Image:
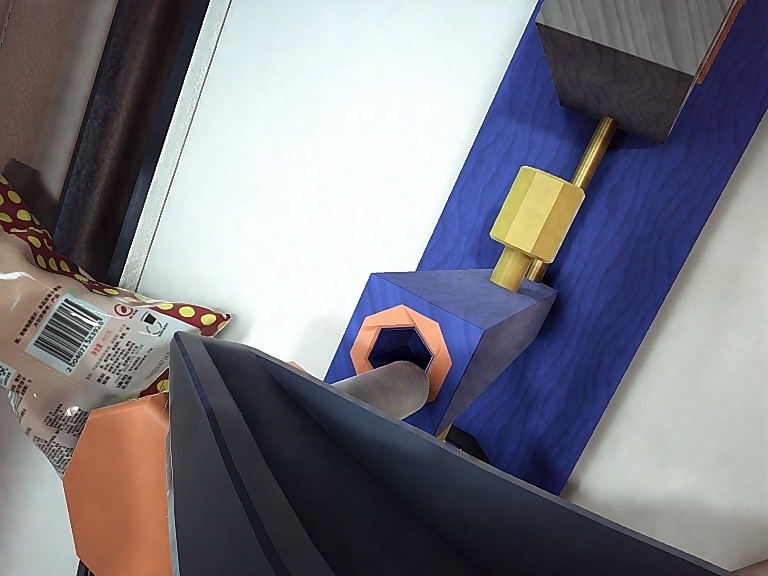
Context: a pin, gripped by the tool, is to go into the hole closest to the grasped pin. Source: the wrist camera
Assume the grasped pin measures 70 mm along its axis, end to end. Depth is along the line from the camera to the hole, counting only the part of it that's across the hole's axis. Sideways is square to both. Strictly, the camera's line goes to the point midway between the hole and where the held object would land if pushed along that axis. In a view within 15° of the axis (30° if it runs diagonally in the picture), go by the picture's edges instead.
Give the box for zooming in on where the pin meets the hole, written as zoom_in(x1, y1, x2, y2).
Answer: zoom_in(310, 290, 500, 480)
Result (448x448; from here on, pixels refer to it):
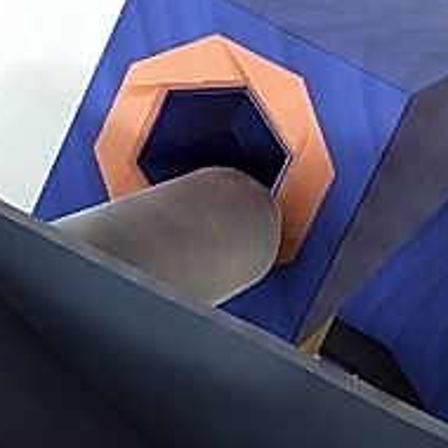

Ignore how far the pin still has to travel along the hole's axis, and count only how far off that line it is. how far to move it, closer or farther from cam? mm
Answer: farther, 1.2 mm

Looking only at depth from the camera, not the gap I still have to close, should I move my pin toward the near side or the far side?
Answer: Toward the far side.

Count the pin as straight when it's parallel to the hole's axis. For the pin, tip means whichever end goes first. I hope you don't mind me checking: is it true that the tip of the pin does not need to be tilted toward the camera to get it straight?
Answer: Yes

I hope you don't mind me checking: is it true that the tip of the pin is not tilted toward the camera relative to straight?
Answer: No

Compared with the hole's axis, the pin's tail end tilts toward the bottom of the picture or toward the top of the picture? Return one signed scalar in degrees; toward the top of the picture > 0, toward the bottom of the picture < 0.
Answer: 2.4

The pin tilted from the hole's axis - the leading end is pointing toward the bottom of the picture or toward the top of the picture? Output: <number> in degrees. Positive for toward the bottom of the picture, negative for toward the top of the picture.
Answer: 2.4
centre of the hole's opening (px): (210, 160)
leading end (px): (245, 218)
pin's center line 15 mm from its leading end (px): (168, 252)
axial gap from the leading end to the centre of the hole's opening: 2.3 mm
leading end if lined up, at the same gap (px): (202, 163)
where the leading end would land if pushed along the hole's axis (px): (253, 213)
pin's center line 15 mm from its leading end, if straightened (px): (185, 254)
